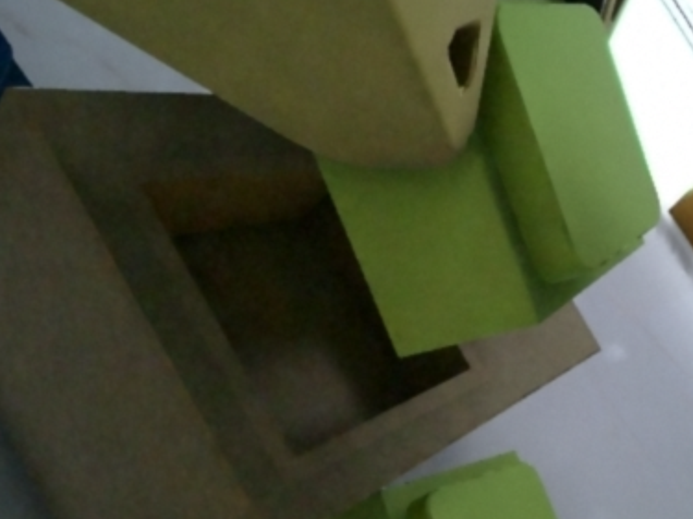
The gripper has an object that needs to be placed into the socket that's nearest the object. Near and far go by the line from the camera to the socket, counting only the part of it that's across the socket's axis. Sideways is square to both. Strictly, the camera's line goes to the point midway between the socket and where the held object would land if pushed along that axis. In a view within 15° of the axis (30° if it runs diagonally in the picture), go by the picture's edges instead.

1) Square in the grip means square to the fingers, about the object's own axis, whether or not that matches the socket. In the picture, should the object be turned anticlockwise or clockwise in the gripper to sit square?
anticlockwise
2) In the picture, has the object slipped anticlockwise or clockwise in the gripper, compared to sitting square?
clockwise
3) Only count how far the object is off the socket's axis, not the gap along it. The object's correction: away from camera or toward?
Toward the camera.
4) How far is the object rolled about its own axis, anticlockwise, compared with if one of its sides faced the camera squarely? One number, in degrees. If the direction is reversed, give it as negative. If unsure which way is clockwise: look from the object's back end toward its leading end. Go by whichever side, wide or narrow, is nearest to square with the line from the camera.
-1
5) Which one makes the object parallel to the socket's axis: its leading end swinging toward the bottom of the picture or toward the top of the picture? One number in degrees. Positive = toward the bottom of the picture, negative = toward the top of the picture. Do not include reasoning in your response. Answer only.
15
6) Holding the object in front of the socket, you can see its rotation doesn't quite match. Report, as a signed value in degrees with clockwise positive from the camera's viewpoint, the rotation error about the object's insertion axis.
-7 degrees
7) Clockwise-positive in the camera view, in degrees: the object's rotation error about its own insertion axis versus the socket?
-7°
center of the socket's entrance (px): [328, 289]
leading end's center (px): [424, 194]
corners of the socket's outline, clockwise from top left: [138, 183], [354, 166], [471, 368], [294, 457]
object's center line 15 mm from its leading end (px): [524, 155]
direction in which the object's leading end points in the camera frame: [-0.81, 0.17, 0.56]
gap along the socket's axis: 11.1 mm
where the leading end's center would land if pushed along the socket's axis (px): [372, 240]
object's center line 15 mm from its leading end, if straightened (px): [509, 120]
